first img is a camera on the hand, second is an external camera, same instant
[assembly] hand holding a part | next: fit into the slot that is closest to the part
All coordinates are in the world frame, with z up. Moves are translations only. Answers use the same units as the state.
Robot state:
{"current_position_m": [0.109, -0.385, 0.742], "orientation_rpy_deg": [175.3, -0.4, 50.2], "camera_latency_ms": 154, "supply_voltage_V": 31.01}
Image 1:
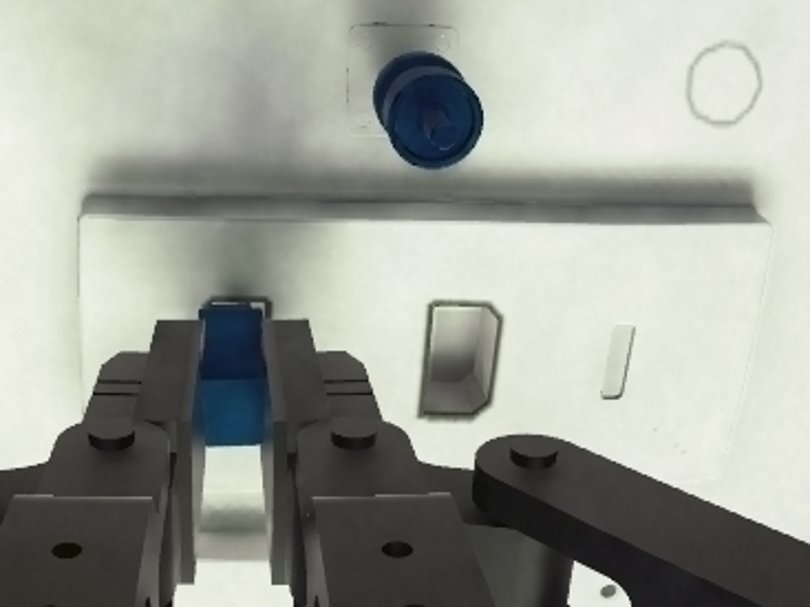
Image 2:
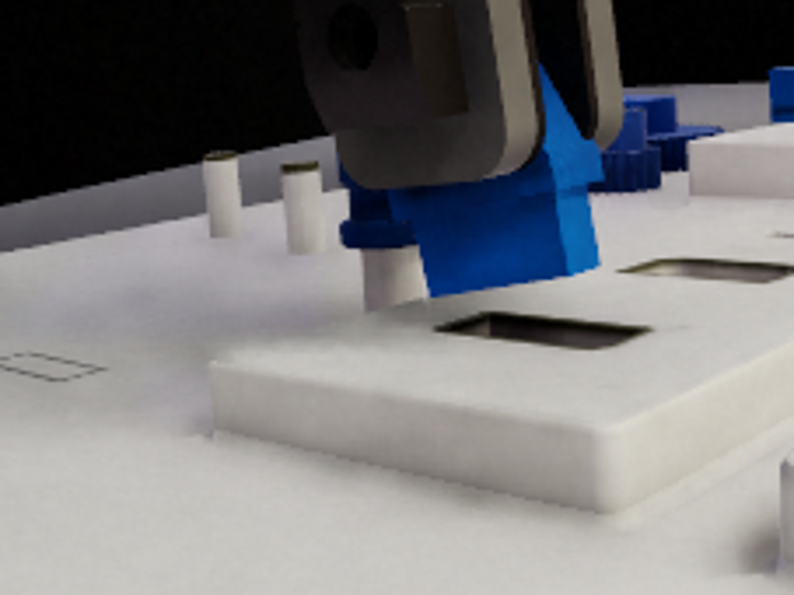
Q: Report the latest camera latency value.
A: 154 ms

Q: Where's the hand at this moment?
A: [0.109, -0.385, 0.742]

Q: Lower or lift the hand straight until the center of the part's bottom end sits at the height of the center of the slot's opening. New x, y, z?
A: [0.109, -0.385, 0.737]
